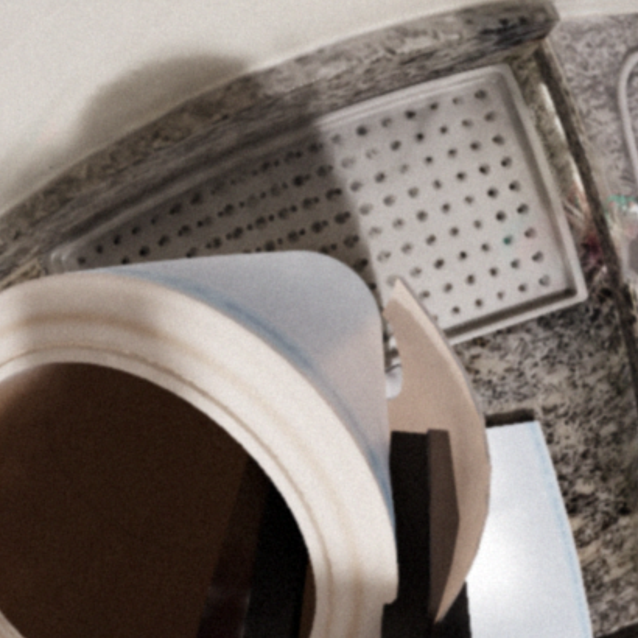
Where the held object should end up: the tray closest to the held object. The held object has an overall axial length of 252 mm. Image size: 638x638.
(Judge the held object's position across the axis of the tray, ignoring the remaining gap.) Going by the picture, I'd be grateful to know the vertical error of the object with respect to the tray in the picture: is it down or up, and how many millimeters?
Down, 46.5 mm
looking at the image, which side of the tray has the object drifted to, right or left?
right
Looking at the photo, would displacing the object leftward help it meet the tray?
Yes
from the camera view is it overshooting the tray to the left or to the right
to the right
